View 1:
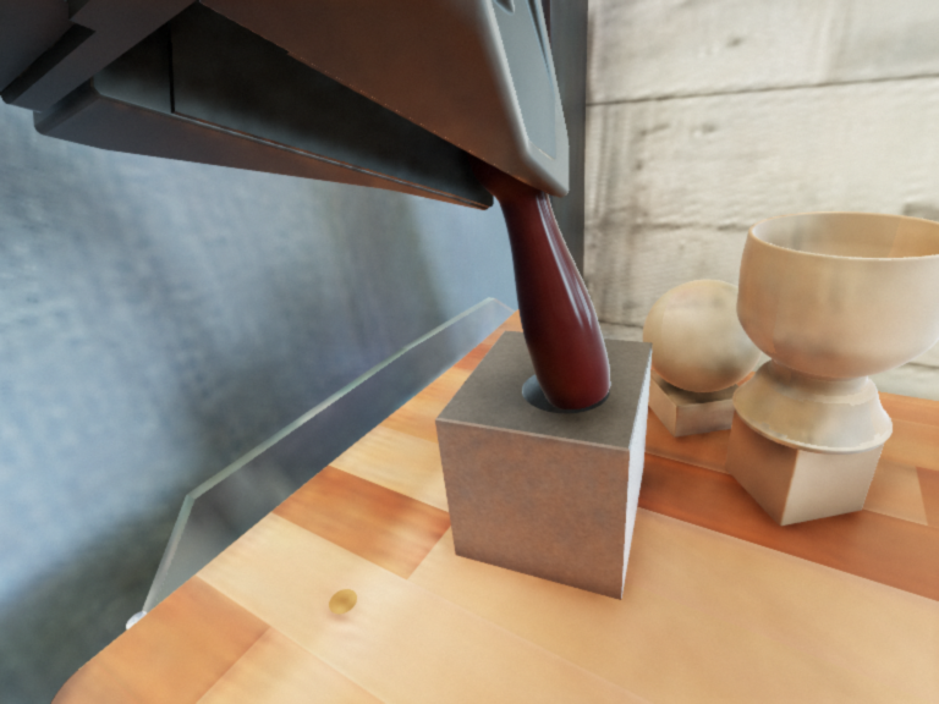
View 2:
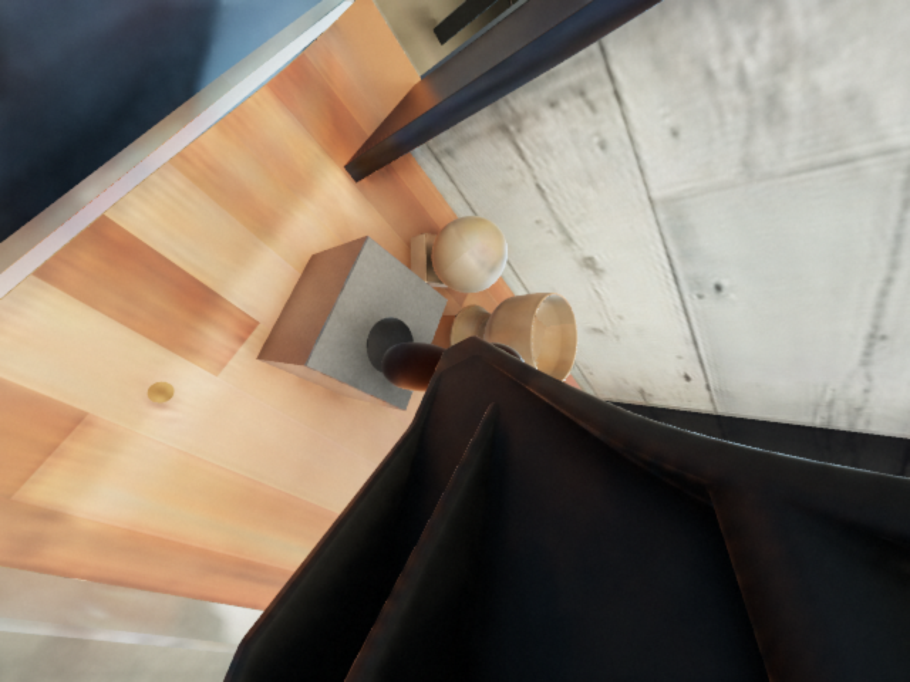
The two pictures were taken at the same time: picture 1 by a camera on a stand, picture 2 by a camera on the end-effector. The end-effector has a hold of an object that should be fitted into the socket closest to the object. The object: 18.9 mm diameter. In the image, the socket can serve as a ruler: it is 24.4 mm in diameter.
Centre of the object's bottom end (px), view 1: [578, 391]
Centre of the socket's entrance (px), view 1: [565, 389]
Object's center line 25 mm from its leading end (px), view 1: [554, 308]
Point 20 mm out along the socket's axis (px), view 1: [564, 324]
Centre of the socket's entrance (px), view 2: [391, 345]
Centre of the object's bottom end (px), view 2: [399, 364]
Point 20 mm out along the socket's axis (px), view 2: [421, 347]
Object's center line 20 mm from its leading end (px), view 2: [421, 367]
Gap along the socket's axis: 4 mm
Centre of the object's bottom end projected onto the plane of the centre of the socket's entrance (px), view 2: [394, 364]
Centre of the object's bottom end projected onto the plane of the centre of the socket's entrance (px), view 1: [578, 403]

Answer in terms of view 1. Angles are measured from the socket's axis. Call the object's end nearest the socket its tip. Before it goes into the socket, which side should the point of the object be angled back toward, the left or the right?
It should be angled back toward the left.

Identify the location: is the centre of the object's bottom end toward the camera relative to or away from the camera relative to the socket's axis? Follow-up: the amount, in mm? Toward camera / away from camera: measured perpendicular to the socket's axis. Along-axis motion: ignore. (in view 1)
7 mm toward

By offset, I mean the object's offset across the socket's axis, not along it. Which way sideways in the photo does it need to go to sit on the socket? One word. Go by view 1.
left

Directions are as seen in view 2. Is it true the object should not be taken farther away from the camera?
Yes

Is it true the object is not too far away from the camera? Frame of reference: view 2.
No
